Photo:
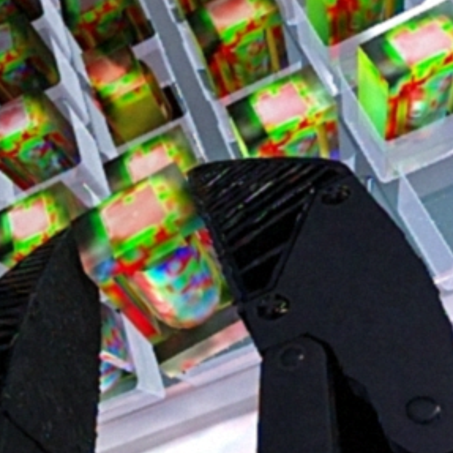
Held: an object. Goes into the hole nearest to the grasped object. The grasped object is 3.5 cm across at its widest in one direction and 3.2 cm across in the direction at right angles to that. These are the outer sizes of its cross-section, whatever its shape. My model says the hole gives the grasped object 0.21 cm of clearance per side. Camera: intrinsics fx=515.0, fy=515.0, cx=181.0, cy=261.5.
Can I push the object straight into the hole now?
No. Swing the object's back end 4° right and 14° down in the image, pivoting on its bottom. Turn it 9° clockwise, as seen from its back end. Move the object 1.9 mm left and 7.1 mm up in the image. Then guide it straight in.
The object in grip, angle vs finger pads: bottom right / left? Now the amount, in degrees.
0°
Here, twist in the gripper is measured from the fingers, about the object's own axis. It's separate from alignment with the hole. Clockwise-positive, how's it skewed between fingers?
-8°
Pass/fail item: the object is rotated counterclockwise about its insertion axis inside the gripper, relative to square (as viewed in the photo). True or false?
True
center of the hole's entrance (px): (201, 301)
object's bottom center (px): (202, 316)
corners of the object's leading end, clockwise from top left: (153, 301), (219, 265), (258, 333), (183, 374)
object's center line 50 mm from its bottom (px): (135, 219)
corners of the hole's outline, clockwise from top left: (133, 273), (236, 229), (279, 334), (162, 379)
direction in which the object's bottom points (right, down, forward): [0.37, 0.57, 0.74]
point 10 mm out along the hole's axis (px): (192, 292)
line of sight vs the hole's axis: 24°
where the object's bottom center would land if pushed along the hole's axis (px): (207, 321)
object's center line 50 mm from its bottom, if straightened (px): (146, 258)
